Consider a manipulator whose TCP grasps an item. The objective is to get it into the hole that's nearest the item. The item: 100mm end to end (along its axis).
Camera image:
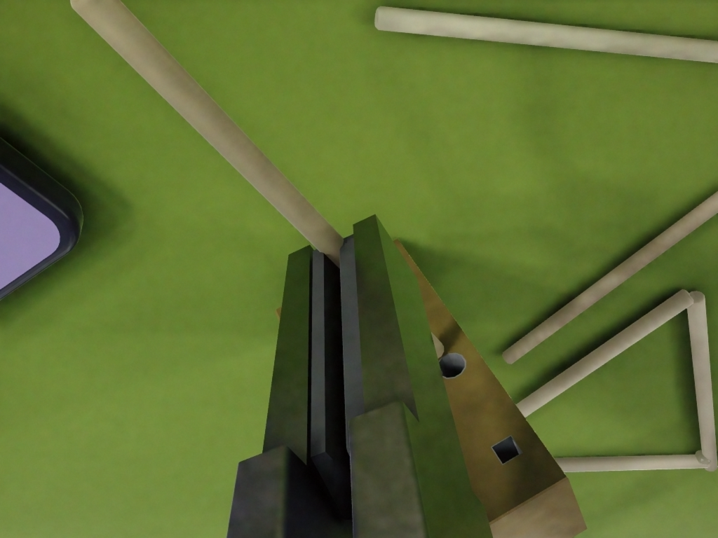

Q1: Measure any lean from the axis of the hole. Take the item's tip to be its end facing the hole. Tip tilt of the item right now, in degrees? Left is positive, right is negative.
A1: -9°
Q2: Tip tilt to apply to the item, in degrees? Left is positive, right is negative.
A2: +9°
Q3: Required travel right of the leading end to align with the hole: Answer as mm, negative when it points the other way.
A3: +1.5
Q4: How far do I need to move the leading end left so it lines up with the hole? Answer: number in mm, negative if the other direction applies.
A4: -1.5
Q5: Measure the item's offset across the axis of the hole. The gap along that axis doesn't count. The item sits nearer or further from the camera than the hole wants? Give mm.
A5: Further, 4.5 mm.
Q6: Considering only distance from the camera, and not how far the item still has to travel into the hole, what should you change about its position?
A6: Move it closer to the camera
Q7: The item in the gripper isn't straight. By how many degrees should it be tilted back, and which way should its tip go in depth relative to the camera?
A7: 9°, tip toward the camera
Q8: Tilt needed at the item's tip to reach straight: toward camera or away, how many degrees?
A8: Toward, 9°
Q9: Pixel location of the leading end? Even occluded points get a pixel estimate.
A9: [435, 351]
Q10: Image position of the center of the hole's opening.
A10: [451, 365]
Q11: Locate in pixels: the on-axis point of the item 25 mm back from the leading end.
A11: [384, 299]
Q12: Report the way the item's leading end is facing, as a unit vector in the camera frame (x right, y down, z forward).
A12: [0.44, 0.46, 0.77]
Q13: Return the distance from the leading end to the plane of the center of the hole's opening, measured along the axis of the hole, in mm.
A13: 0.7 mm
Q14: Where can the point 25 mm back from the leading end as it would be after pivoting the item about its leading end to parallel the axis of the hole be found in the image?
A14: [396, 274]
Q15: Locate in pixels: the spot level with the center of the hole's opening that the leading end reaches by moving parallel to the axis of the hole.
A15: [436, 353]
